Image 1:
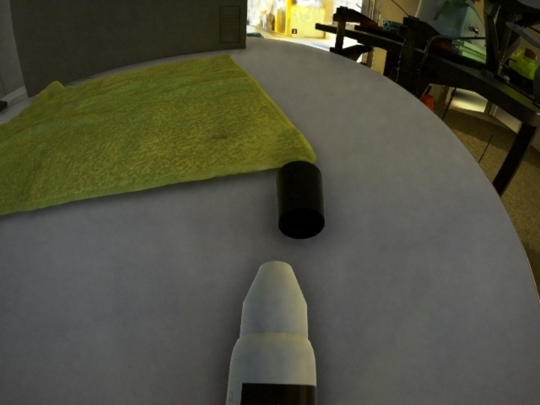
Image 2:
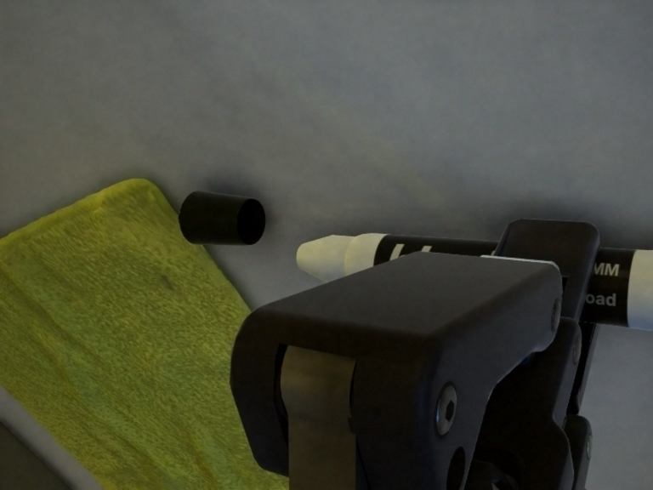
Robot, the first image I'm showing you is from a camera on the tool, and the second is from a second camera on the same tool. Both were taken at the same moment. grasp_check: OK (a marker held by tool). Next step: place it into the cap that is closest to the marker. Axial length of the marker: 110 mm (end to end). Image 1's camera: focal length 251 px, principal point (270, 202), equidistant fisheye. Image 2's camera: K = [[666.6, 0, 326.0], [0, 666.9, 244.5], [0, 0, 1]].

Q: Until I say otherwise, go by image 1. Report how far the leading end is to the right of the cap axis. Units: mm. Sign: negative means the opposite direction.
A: -7
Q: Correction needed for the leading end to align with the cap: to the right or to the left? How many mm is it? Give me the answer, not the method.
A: right, 7 mm
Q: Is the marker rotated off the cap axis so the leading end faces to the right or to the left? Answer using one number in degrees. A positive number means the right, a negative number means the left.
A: -1
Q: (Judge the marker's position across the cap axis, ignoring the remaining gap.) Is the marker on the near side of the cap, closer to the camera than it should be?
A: Yes
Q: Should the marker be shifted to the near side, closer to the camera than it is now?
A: No
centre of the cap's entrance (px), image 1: (301, 223)
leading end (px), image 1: (275, 269)
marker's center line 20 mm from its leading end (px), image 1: (273, 348)
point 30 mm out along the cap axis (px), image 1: (305, 313)
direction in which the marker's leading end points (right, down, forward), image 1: [0.04, -0.68, 0.73]
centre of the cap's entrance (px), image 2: (250, 221)
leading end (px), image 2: (303, 256)
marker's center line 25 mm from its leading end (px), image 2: (376, 263)
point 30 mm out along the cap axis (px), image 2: (331, 228)
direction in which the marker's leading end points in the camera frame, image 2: [-0.85, -0.07, 0.53]
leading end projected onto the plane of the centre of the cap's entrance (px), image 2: (250, 250)
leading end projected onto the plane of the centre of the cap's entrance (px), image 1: (277, 211)
